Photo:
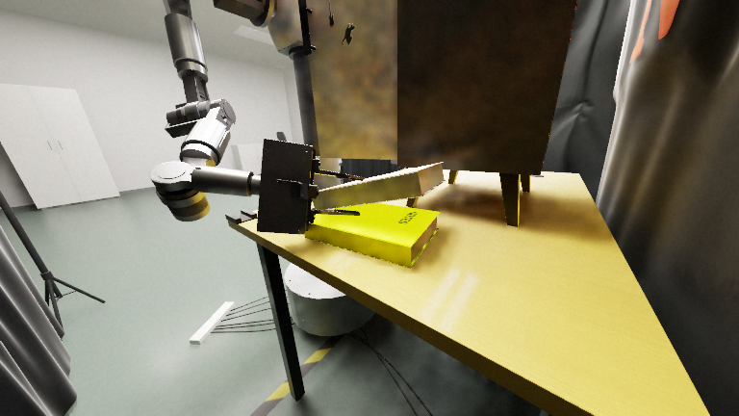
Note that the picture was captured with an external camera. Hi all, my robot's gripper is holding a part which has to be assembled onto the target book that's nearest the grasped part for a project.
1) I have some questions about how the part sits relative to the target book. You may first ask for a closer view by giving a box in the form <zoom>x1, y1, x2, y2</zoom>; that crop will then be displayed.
<zoom>250, 100, 480, 330</zoom>
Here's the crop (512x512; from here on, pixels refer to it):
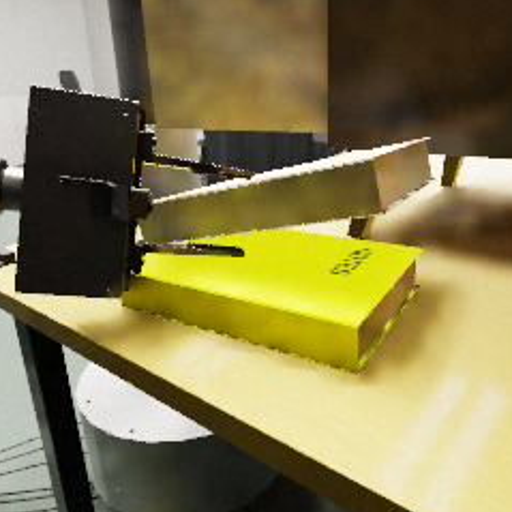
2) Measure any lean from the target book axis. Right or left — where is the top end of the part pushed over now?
It is pushed over to the left.
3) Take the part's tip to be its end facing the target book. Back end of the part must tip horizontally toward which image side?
Right
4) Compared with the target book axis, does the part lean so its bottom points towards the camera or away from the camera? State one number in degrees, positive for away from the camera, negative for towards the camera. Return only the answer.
-8.9
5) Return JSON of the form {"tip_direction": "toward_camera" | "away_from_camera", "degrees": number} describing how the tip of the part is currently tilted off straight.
{"tip_direction": "toward_camera", "degrees": 8.9}
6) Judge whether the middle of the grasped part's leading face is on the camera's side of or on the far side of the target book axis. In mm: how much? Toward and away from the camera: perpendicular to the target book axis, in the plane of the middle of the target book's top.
Hard to tell from this view: somewhere between 3.0 mm to the far side and 27.0 mm to the far side. A closer look or another angle would help.
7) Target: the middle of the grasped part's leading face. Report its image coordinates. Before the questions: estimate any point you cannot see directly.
[292, 212]
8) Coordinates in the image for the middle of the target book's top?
[272, 257]
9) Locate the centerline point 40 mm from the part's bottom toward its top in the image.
[283, 172]
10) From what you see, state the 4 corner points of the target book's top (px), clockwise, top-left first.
[115, 267], [223, 220], [423, 248], [358, 325]
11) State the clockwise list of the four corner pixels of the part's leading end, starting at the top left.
[144, 247], [242, 210], [438, 178], [383, 215]
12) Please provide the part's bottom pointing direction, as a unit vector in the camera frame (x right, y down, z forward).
[0.22, 0.96, 0.16]
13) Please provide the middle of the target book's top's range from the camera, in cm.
45.9 cm
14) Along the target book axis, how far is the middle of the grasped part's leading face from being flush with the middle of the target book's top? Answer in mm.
38.2 mm
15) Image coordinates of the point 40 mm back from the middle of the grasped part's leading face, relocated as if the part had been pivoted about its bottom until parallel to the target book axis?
[291, 171]
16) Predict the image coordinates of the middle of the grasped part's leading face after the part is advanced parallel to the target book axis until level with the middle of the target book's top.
[293, 249]
